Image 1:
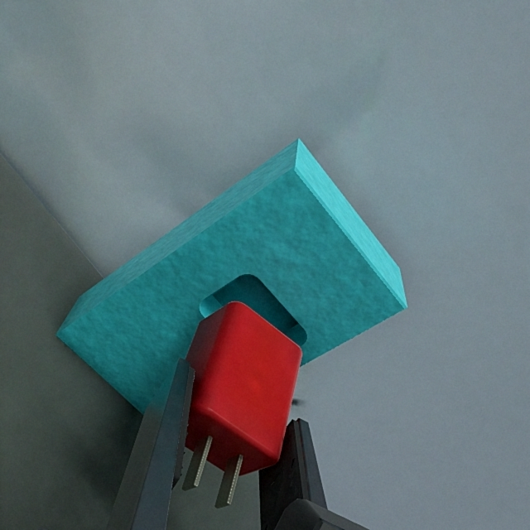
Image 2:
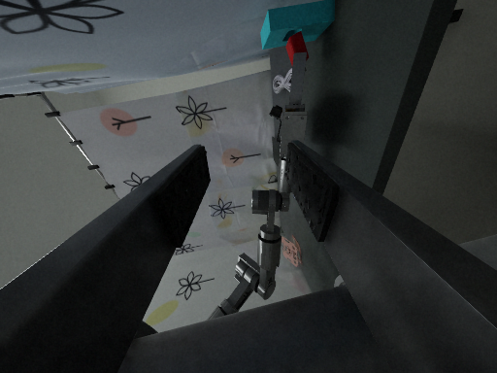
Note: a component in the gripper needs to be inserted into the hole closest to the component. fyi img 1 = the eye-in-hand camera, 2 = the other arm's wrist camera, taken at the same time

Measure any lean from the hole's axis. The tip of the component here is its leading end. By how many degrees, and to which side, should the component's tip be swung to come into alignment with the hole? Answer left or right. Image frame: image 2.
16 degrees, right
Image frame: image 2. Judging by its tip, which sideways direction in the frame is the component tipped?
Left
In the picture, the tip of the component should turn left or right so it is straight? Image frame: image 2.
right
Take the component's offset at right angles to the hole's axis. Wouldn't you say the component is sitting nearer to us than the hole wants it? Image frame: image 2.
Yes
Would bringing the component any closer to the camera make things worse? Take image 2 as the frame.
Yes
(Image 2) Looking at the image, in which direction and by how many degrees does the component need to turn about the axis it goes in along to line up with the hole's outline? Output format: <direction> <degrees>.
clockwise 7
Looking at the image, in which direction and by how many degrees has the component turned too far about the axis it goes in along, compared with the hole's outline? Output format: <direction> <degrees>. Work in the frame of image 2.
counterclockwise 7
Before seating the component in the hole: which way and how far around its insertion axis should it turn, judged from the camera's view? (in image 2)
clockwise 7°
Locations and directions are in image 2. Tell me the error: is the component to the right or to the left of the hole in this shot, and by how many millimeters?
To the right, 1.7 millimeters
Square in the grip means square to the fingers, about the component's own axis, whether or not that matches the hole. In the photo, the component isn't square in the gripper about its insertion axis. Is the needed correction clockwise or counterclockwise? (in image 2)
Counterclockwise
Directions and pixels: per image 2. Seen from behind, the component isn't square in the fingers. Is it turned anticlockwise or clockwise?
clockwise
